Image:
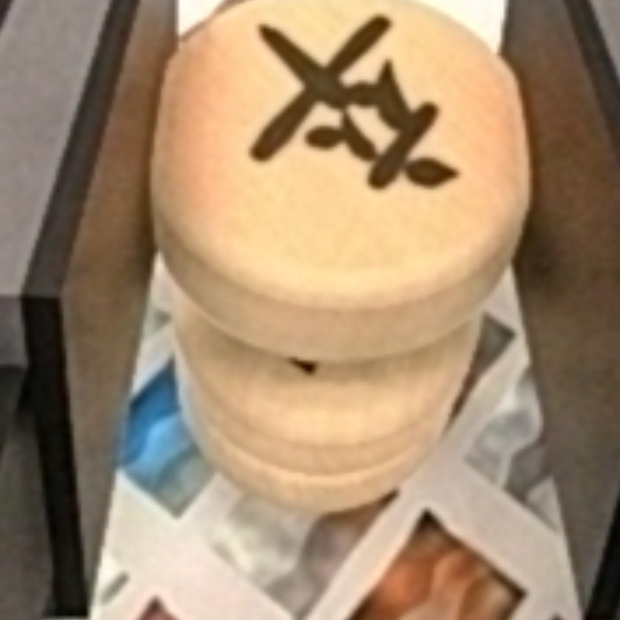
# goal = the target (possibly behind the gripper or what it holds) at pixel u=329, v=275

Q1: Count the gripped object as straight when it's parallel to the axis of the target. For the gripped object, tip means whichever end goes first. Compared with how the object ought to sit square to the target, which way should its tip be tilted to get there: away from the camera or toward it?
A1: Away from the camera

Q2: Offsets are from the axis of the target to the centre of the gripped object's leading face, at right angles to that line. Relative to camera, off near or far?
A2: Near

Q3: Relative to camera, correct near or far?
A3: Far

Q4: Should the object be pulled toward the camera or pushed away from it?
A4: pushed
